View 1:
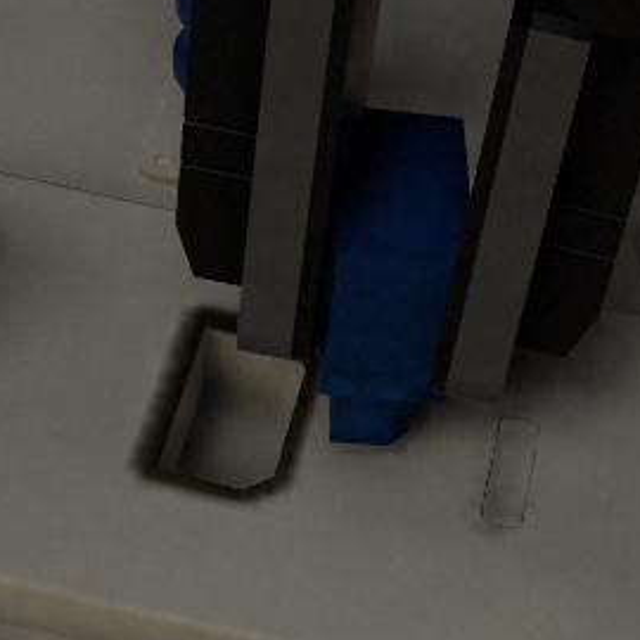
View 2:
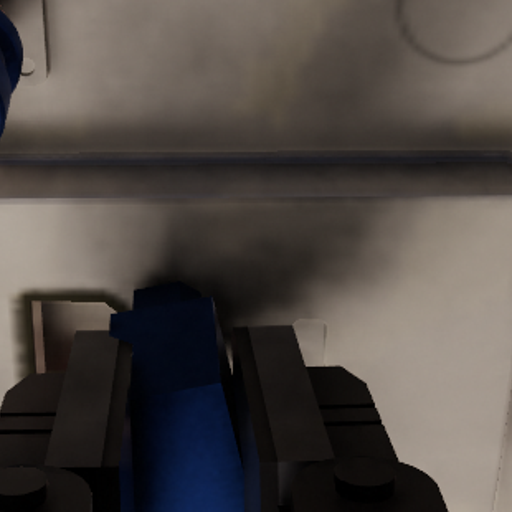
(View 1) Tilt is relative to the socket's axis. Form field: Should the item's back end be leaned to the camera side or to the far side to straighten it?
The back end should be leaned 5° to the camera side.
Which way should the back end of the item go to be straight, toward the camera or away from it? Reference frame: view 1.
Toward the camera, by 5°.
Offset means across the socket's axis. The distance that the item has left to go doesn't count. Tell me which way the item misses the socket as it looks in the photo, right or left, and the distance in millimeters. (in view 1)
Right, 13.0 millimeters
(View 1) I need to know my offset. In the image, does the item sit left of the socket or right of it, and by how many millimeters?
Right of it, 13.0 mm
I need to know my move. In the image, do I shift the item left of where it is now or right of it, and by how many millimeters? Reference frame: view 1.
Left of it, 13.0 mm
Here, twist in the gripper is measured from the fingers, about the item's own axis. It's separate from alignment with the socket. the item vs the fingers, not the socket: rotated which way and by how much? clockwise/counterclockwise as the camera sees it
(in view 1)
counterclockwise, 11°
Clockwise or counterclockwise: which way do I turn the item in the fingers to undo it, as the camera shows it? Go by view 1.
clockwise
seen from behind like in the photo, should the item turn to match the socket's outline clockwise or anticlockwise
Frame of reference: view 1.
clockwise
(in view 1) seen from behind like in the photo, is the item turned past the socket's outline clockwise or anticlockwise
anticlockwise
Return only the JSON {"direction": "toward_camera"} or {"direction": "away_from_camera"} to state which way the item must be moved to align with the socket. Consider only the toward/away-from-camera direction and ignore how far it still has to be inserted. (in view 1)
{"direction": "toward_camera"}
